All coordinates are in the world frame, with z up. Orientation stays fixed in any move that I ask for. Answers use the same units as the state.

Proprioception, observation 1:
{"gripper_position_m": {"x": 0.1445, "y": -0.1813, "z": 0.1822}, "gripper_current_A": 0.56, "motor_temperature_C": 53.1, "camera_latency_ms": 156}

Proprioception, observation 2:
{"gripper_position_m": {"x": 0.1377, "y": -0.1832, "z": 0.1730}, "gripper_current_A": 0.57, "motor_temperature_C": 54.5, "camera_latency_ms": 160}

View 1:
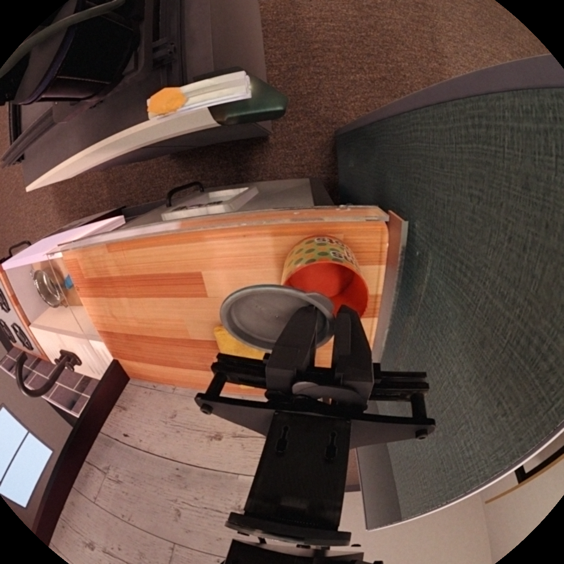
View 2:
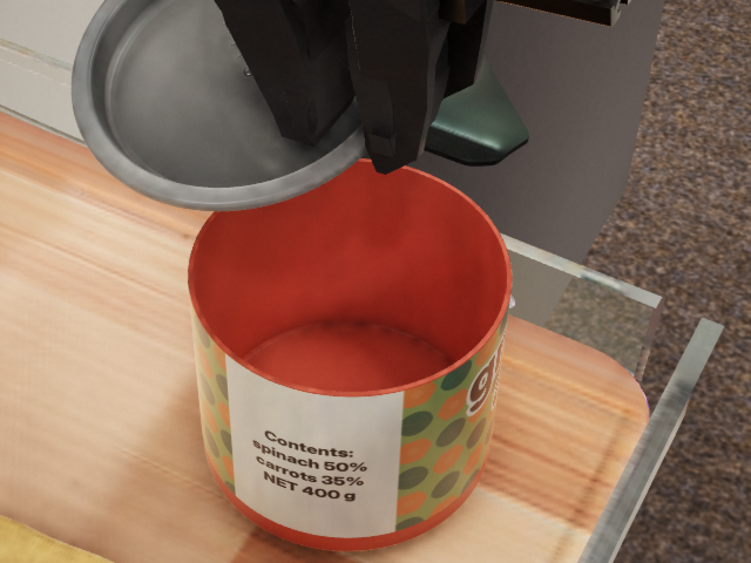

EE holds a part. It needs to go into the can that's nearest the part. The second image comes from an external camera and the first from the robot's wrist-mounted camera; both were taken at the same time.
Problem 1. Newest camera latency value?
160 ms
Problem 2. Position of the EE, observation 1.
{"x": 0.1445, "y": -0.1813, "z": 0.1822}
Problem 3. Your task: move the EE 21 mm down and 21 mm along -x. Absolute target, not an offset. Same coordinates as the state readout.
{"x": 0.1167, "y": -0.1832, "z": 0.1520}
